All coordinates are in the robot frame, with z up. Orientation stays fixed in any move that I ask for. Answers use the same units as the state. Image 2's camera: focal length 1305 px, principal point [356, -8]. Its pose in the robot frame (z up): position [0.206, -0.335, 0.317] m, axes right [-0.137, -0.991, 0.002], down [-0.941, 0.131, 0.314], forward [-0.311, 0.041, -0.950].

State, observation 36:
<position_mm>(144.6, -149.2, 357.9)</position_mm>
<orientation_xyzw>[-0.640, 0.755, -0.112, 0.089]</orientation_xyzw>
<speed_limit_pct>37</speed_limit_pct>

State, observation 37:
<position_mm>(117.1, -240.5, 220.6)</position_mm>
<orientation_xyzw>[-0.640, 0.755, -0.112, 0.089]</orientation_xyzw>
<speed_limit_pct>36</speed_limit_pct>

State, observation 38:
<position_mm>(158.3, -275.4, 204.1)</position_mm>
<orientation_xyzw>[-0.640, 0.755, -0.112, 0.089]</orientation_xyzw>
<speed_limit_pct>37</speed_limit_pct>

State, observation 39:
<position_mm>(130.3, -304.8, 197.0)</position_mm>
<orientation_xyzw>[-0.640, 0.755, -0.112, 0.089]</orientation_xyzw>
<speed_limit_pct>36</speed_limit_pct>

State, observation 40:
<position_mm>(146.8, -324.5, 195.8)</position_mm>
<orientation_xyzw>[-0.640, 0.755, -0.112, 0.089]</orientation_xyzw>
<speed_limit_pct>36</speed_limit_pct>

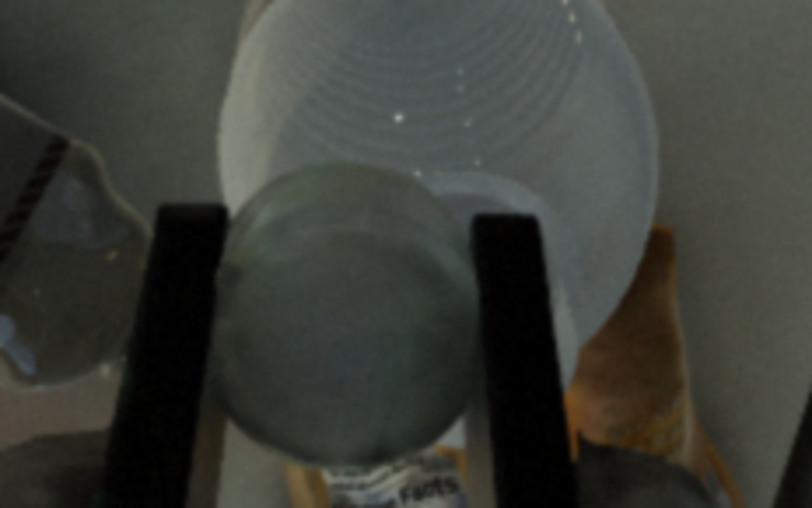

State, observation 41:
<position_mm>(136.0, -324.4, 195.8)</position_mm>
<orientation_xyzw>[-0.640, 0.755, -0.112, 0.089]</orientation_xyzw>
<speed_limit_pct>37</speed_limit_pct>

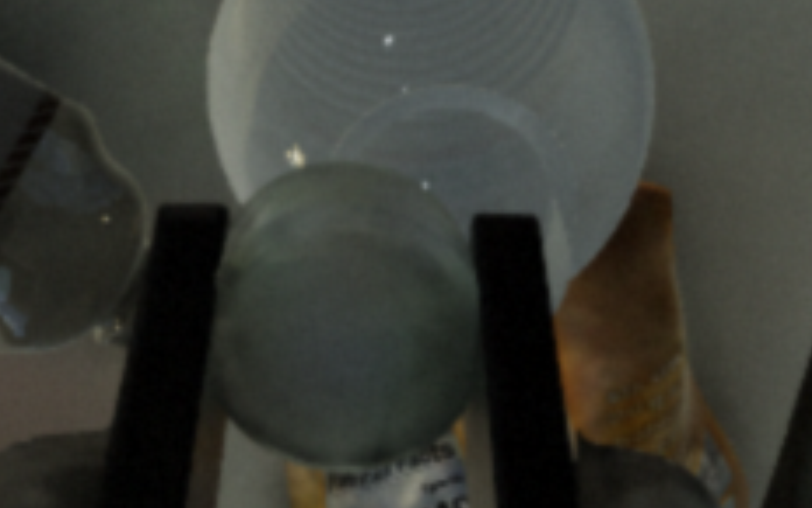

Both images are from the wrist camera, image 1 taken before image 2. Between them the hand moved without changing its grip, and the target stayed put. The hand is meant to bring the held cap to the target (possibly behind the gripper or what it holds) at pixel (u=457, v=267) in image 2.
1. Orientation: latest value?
[-0.640, 0.755, -0.112, 0.089]

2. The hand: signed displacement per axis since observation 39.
(5.7, -19.6, -1.2)

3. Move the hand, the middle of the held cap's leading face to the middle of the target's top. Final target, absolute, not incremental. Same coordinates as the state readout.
(134.4, -336.4, 192.1)
